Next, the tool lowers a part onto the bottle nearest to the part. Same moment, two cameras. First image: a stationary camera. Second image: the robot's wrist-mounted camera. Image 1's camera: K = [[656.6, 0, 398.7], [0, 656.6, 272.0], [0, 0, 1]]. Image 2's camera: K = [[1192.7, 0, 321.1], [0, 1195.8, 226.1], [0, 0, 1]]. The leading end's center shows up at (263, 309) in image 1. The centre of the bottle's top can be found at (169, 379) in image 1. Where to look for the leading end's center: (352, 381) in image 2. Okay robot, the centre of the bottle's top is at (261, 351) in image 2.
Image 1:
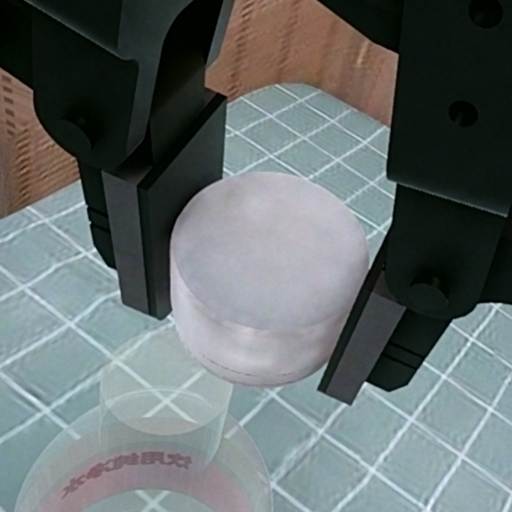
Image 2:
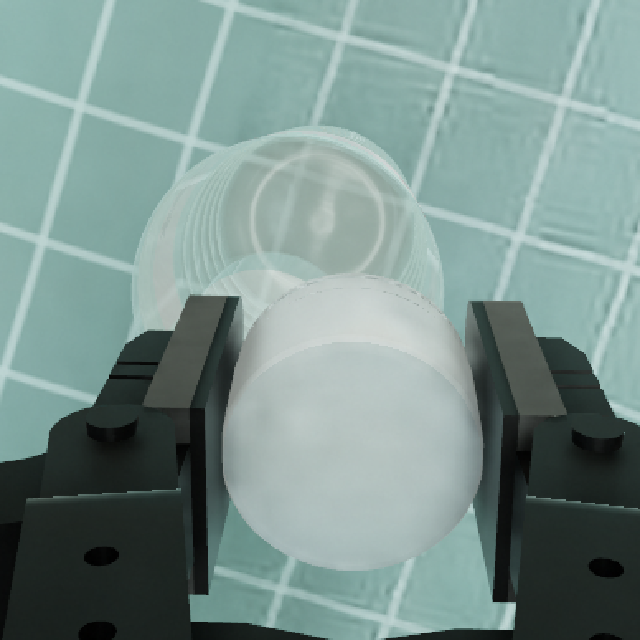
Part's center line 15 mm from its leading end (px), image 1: (271, 264)
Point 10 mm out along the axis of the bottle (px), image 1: (173, 349)
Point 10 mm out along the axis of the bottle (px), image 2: (255, 365)
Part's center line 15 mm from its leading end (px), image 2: (352, 436)
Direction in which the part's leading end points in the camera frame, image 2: [0.03, -0.32, 0.95]
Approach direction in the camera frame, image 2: [0.04, -0.10, 0.99]
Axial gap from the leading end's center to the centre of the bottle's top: 29.1 mm
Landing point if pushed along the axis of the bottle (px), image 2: (355, 338)
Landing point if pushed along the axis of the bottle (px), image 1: (239, 399)
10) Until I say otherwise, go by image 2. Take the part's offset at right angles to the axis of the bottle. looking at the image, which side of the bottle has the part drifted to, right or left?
right
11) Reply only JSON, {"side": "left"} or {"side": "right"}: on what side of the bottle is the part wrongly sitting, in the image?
{"side": "right"}
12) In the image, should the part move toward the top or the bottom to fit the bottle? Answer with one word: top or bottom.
bottom
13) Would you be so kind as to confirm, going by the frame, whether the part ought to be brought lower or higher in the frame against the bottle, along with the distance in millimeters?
Lower, 2.1 mm
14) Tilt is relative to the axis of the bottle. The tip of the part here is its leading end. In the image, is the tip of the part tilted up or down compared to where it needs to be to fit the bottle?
up
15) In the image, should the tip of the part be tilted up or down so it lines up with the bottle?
down
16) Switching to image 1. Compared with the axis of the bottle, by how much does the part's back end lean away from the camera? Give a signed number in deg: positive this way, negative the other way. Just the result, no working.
-12.5
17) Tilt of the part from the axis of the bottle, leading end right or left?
Right
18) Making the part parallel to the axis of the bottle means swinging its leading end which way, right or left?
Left
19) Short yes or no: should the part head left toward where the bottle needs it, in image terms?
Yes
